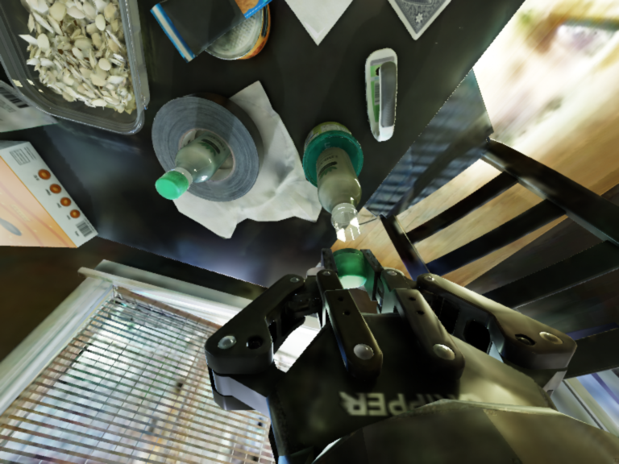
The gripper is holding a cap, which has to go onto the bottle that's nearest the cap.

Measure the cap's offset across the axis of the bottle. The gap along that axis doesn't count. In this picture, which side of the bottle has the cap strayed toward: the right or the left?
It has strayed toward the left.
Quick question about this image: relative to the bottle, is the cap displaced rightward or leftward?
It's displaced leftward.
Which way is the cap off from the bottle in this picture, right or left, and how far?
Left, 5 mm
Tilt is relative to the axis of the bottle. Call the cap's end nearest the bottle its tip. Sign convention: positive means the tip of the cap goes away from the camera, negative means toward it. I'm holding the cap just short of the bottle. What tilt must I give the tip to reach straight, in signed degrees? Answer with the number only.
15
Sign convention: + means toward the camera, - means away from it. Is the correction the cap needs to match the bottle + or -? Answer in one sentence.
The correction is +.
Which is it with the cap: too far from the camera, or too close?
Too far from the camera, 2 mm.
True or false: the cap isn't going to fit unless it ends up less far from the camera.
True
